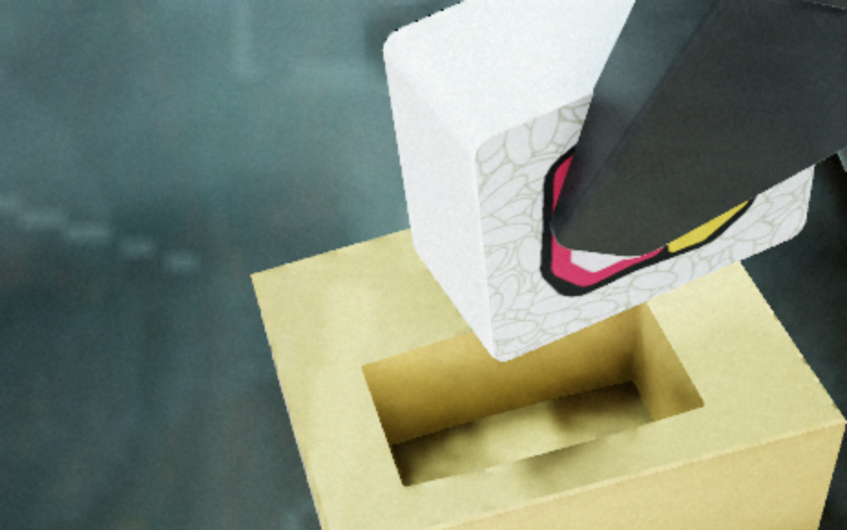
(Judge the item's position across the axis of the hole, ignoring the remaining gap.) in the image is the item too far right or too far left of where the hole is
too far right
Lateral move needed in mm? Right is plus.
-8.7 mm
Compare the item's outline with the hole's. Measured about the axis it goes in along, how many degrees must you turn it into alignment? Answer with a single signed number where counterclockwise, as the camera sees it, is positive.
-9 degrees
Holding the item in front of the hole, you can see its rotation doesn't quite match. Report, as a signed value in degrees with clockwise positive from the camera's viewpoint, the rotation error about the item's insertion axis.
-9 degrees
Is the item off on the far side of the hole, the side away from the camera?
Yes
